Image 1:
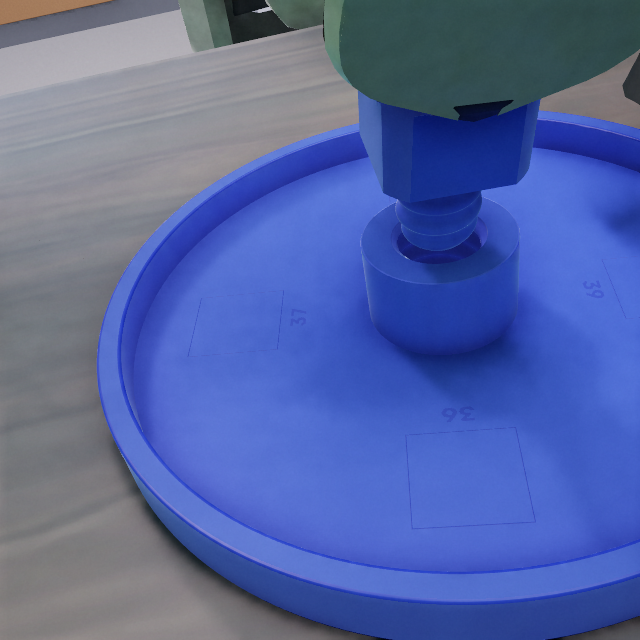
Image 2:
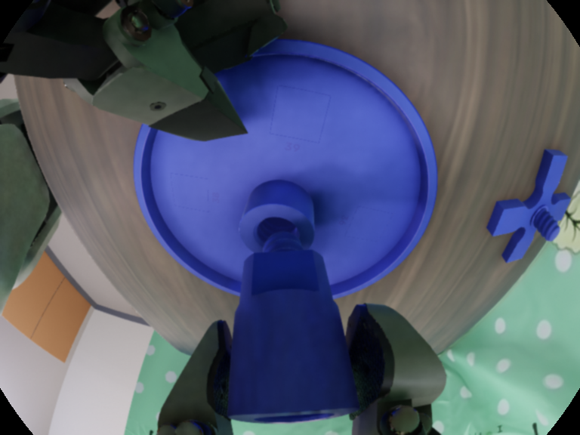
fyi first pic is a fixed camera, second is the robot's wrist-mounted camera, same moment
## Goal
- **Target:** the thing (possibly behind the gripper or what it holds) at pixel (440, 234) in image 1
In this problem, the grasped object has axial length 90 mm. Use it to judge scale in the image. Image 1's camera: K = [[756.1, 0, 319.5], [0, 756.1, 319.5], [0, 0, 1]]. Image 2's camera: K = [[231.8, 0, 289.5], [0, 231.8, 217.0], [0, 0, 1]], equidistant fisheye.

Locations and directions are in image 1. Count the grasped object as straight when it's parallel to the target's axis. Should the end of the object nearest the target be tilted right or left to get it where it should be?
right
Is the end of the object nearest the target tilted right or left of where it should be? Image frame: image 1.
left
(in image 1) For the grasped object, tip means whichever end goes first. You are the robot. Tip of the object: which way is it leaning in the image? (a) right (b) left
b
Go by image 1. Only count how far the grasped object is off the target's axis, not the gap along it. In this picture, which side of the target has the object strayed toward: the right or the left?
It has strayed toward the left.
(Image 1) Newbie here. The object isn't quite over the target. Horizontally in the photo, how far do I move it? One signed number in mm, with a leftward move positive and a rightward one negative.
-1 mm
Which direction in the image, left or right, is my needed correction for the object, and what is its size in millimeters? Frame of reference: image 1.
Right, 1 mm
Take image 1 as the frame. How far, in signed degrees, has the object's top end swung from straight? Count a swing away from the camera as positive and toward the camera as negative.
-6°
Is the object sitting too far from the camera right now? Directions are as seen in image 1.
No
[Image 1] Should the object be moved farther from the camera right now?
Yes
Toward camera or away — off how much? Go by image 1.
4 mm toward the camera.
